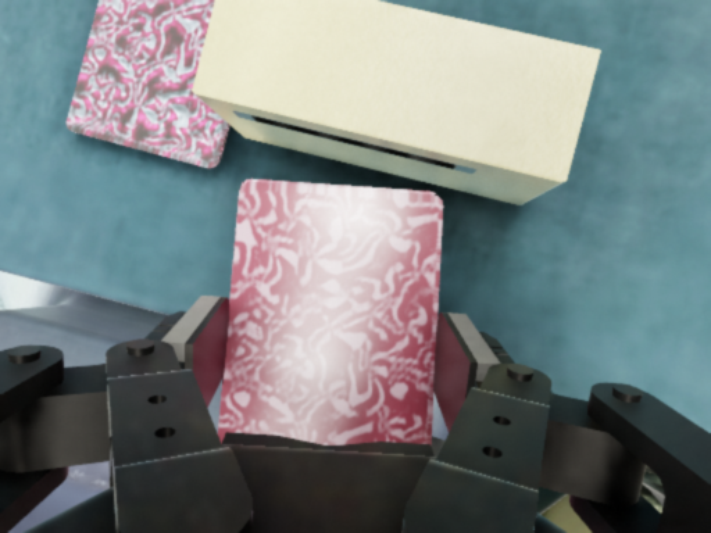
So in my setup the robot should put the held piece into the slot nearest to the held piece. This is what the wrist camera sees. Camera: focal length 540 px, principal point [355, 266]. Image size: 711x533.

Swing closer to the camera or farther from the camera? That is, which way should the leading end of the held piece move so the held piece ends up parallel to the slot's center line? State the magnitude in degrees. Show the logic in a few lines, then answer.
If it were straight, the held piece would be seen about 83° from end-on
It's seen about 76° from end-on
Its tail end leans 83 - 76 = 7° closer to the camera, so its leading end points farther from the camera
Answer: 7° closer

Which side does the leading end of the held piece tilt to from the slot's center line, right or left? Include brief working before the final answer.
Leading end at [341, 183]
50 mm back along its center line: [330, 359]
If it were straight, that would be at [298, 352]
The difference has a component of 32.0 px right
At about 3.53 px/mm, that's 32.0 / 3.53 = 9.1 mm
Its tail end leans asin(9.1 / 50) = 10° that way, so its leading end points left
Answer: Left

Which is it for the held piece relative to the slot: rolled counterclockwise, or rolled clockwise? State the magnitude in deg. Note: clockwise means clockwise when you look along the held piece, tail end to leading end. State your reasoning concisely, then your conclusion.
Across its leading end, its midline runs from [248, 177] to [433, 190]
Matched to the slot, that would run from [250, 179] to [435, 188]
So it's rolled about 6° clockwise
Answer: 6° clockwise

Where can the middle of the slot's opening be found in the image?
[352, 142]

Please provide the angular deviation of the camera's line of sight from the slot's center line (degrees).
78

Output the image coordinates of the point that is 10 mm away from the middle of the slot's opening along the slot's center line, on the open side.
[343, 175]

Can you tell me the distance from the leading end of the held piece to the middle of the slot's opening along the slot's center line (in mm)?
12.8

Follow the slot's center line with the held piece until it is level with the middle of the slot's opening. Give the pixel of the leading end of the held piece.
[353, 140]

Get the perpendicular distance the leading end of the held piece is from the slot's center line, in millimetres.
2.2
